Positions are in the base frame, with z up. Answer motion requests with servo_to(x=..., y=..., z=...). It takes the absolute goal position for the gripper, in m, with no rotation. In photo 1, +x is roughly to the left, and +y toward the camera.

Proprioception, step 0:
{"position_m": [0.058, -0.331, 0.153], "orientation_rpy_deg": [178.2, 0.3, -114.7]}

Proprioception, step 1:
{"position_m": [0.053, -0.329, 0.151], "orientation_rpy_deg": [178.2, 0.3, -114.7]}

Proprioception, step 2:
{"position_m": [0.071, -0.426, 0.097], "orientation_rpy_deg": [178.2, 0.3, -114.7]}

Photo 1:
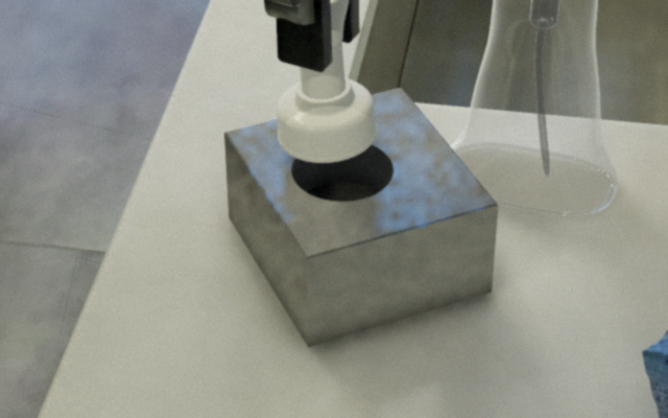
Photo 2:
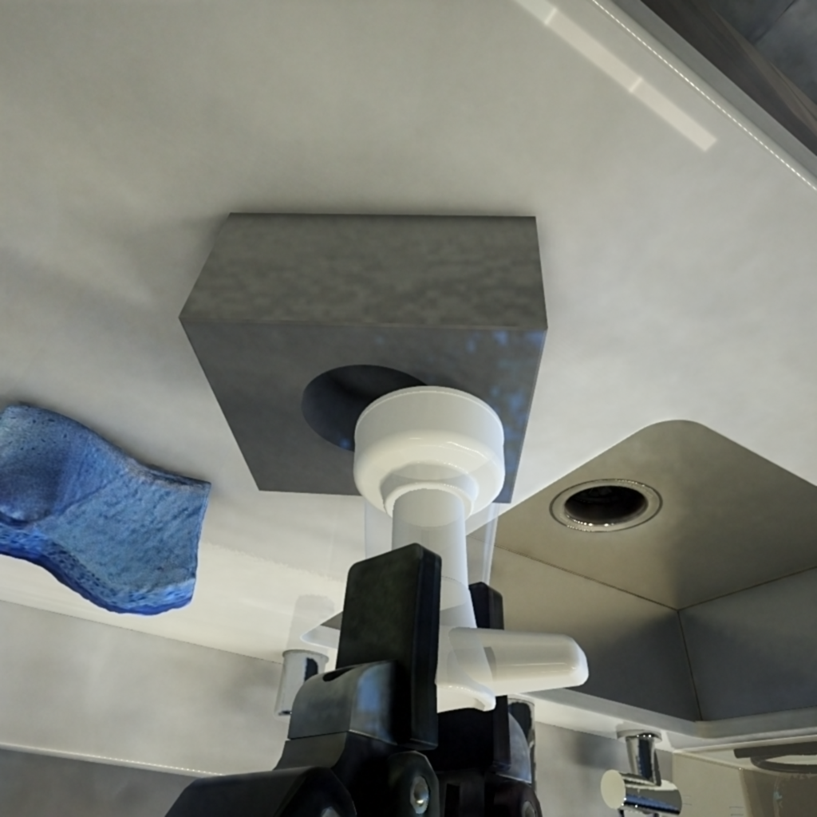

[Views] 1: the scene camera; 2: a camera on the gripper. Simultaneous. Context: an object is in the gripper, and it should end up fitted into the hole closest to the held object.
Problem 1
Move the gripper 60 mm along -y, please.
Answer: servo_to(x=0.071, y=-0.486, z=0.097)
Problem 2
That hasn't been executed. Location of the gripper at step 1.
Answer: [0.053, -0.329, 0.151]
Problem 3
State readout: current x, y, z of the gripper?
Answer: [0.071, -0.426, 0.097]
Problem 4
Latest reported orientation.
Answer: [178.2, 0.3, -114.7]
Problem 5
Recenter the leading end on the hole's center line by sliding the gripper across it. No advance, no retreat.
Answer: servo_to(x=0.064, y=-0.411, z=0.097)
